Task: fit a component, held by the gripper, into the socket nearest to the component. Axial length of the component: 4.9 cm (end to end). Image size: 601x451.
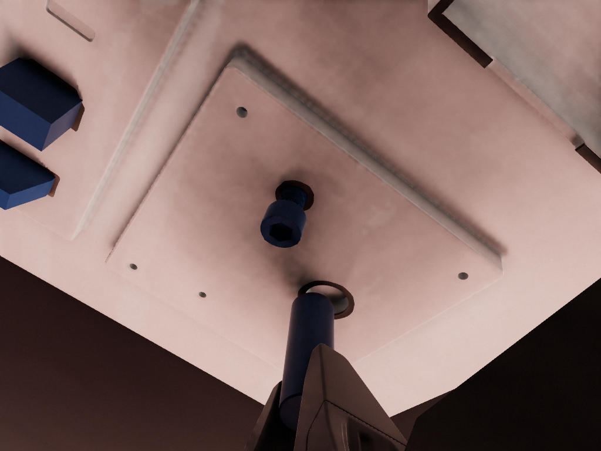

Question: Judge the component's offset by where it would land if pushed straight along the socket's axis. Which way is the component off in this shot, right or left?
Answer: It's off to the left.
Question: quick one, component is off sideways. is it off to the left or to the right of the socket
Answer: to the left
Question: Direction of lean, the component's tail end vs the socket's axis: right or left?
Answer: right
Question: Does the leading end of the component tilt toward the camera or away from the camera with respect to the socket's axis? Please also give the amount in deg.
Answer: away, 14 degrees
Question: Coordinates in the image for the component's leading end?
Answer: (312, 309)
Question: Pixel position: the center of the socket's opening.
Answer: (326, 300)
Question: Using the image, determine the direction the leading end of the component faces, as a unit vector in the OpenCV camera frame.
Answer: [0.06, -0.45, 0.89]
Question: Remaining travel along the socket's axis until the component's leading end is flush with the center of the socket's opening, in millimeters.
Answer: 5.4 mm
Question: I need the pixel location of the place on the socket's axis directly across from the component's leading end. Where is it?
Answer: (324, 311)
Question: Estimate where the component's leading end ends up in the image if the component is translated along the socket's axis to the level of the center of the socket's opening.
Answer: (315, 298)
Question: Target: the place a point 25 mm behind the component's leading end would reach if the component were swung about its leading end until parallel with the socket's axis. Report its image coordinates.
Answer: (298, 365)
